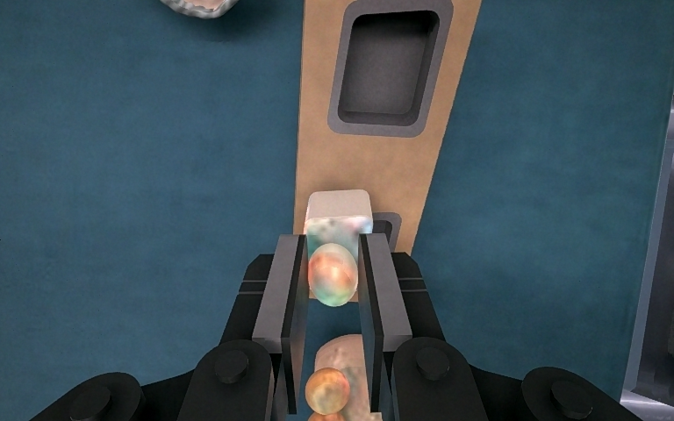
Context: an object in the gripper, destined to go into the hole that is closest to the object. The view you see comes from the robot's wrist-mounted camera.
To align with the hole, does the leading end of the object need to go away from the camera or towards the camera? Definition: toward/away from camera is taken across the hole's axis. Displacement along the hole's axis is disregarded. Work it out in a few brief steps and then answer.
Leading end at (334, 223), hole at (354, 252)
Gap along the axis ≈ 3.5 mm
Pushed straight in, it lands at (334, 217)
Its miss has a component of 35.4 px towards the camera
Scale that way ≈ 2.17 px/mm
Offset = 35.4 / 2.17 = 16.3 mm
Final answer: Away
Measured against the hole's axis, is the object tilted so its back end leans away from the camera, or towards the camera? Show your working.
Leading end at (334, 223)
30 mm back along its center line: (332, 278)
If it were straight, that would be at (332, 285)
The difference has a component of 6.0 px towards the camera
At about 2.63 px/mm, that's 6.0 / 2.63 = 2.3 mm
Its back end leans asin(2.3 / 30) = 4° that way, so its leading end points away from the camera
Final answer: Towards
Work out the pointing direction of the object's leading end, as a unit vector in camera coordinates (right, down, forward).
[0.01, -0.48, 0.88]
